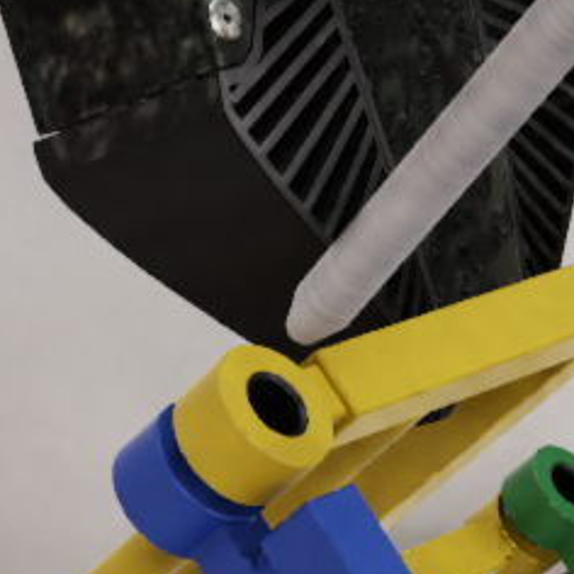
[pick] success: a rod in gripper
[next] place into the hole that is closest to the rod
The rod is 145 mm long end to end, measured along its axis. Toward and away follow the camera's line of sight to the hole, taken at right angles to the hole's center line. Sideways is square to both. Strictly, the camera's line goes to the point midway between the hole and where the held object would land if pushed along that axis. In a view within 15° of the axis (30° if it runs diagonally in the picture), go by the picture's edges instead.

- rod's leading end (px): (302, 329)
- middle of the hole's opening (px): (277, 403)
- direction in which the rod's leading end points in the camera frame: [-0.42, 0.45, 0.78]
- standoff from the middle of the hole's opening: 8 mm
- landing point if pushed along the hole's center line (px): (255, 371)
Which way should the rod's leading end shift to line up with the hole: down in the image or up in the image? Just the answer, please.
down
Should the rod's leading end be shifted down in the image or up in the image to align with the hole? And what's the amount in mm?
down, 4 mm
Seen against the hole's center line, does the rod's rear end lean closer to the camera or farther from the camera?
closer
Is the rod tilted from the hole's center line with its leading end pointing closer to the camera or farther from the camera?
farther
